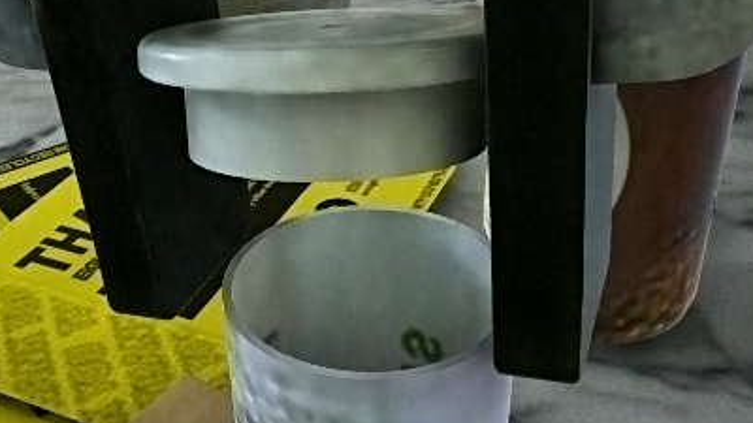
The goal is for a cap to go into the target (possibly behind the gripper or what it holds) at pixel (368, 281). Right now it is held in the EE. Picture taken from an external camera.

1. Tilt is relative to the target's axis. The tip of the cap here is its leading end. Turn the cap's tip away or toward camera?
away
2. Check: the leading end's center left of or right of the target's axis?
Left
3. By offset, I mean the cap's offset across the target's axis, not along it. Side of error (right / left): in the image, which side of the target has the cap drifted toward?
Left
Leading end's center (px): (336, 143)
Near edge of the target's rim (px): (371, 373)
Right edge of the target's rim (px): (509, 280)
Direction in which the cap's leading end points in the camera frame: [0.05, 0.96, 0.26]
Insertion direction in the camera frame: [0.06, 0.87, 0.49]
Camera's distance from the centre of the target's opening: 9.8 cm
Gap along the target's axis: 15.9 mm
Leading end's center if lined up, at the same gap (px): (367, 141)
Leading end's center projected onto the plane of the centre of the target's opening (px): (339, 283)
